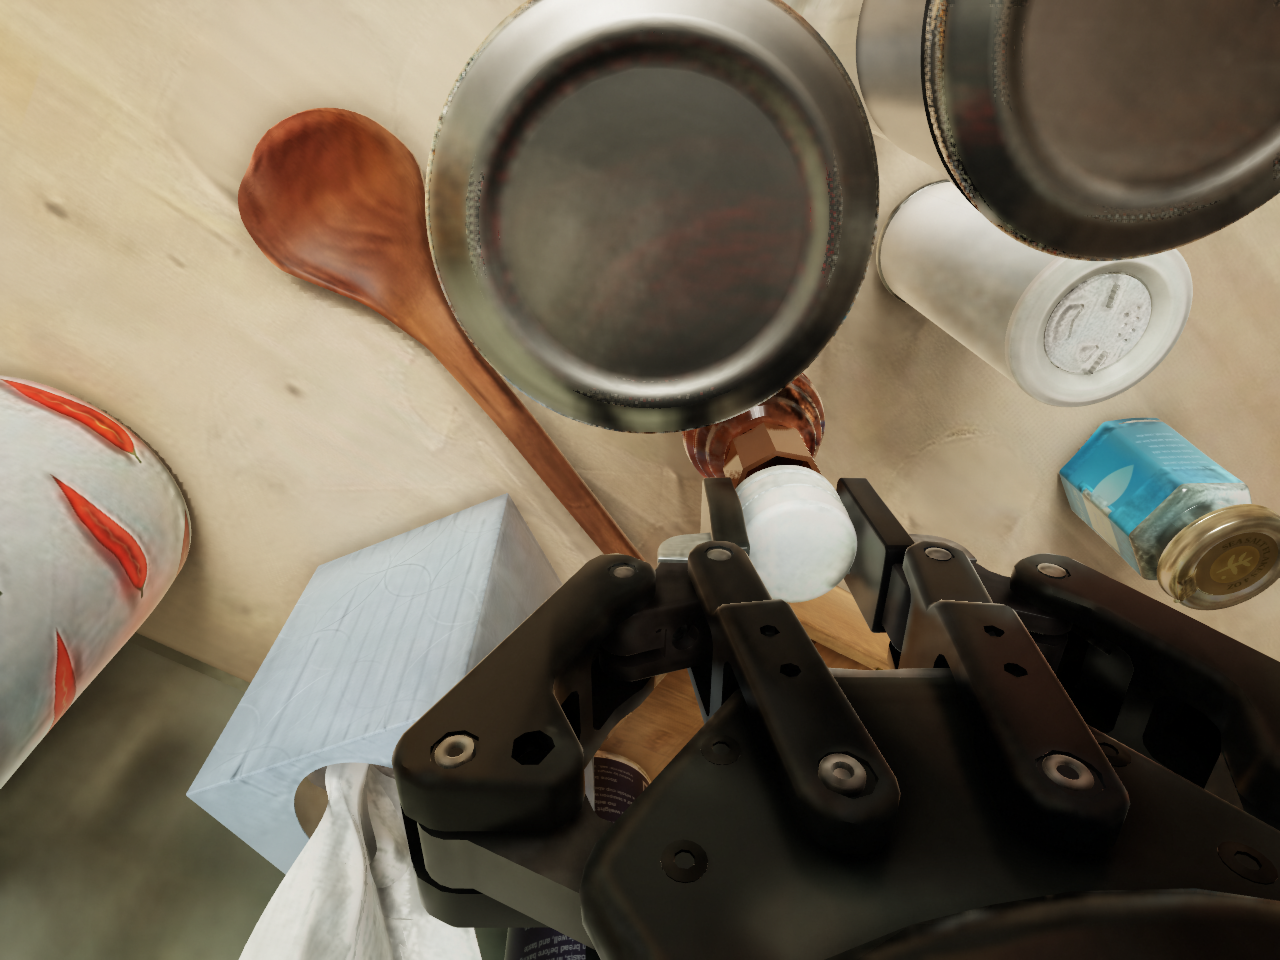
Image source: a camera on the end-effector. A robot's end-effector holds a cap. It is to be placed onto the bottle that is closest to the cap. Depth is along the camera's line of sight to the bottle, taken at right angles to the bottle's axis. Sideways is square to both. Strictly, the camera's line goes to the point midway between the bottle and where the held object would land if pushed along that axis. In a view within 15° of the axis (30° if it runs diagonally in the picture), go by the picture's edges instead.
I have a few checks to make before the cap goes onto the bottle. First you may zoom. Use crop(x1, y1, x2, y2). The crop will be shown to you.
crop(690, 400, 870, 580)
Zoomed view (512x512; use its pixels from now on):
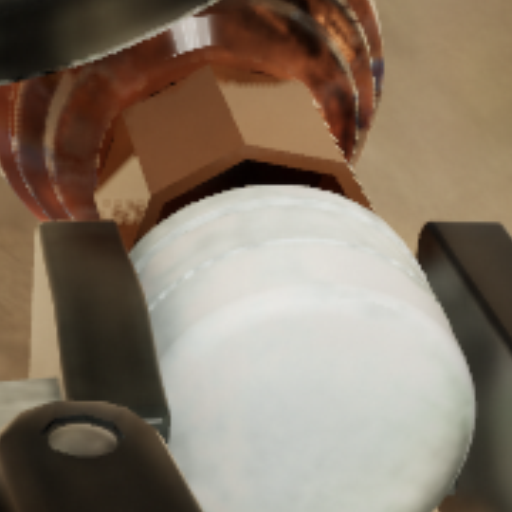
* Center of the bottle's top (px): (254, 261)
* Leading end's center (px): (261, 330)
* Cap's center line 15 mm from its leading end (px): (295, 415)
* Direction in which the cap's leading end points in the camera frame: [0.00, -0.43, 0.90]
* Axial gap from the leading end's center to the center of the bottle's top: 4 mm
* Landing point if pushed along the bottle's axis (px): (251, 306)
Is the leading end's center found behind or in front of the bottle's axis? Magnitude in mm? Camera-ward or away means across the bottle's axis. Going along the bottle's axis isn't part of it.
5 mm behind
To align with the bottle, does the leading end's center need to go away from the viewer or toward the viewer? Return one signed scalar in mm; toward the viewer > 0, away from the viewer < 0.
5
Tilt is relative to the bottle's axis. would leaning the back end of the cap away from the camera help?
yes
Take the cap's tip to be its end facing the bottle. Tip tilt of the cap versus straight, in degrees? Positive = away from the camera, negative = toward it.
+6°
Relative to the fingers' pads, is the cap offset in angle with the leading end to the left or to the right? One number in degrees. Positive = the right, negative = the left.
0
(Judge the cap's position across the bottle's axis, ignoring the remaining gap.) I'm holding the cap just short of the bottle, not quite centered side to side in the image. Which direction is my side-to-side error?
Leftward.
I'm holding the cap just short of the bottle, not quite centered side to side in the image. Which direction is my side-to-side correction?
Rightward.
